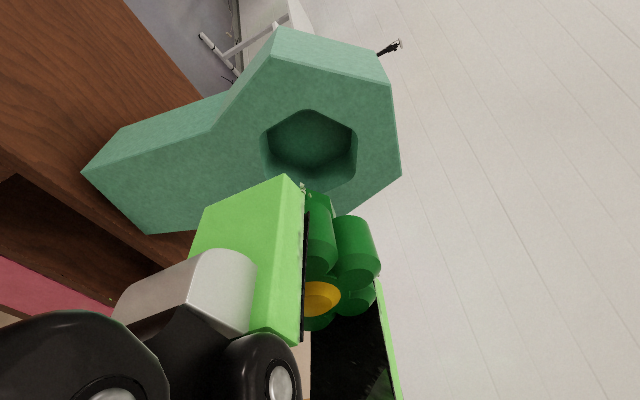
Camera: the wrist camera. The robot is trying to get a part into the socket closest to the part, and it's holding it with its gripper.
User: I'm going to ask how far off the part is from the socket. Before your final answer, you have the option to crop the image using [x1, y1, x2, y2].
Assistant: [110, 10, 430, 330]
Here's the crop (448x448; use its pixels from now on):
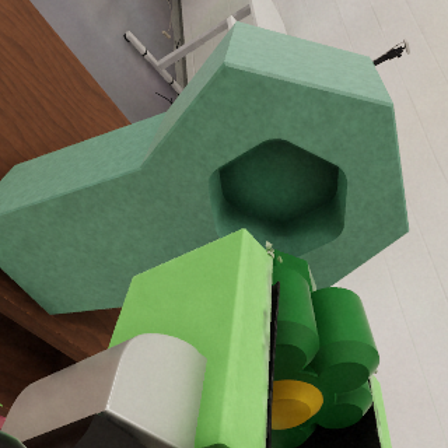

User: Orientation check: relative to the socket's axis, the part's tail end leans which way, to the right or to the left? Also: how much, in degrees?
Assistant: right, 4.4°

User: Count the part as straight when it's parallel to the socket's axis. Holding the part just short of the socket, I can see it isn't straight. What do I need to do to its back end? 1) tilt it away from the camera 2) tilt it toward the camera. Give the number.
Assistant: 1

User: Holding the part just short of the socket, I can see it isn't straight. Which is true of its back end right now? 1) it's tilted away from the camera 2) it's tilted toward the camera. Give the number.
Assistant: 2
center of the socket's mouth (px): (278, 207)
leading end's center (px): (270, 284)
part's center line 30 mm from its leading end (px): (281, 394)
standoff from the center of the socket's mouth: 31 mm
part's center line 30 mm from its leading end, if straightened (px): (268, 399)
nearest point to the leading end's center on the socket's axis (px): (278, 282)
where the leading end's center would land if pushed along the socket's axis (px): (272, 209)
